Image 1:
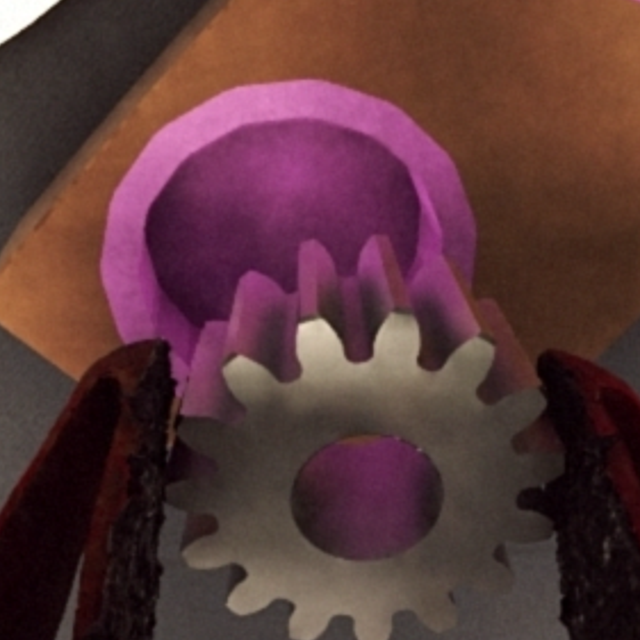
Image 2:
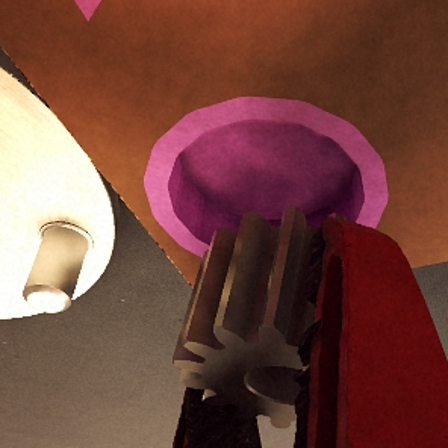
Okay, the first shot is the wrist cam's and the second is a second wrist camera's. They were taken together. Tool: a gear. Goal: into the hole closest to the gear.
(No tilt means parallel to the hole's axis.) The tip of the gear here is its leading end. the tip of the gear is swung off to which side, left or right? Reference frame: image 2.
right
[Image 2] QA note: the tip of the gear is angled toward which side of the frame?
Right
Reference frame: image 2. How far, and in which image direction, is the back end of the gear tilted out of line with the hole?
7° to the left
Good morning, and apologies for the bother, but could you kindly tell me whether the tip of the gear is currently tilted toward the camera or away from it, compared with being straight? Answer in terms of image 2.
Toward
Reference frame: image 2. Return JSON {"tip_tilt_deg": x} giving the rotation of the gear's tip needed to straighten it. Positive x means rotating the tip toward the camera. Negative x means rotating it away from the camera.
{"tip_tilt_deg": -2}
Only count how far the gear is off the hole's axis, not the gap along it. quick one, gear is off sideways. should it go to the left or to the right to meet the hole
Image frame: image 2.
to the left
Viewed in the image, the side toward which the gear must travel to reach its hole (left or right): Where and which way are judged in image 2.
Left
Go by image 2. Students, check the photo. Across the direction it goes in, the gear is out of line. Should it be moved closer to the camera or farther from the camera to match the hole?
Farther
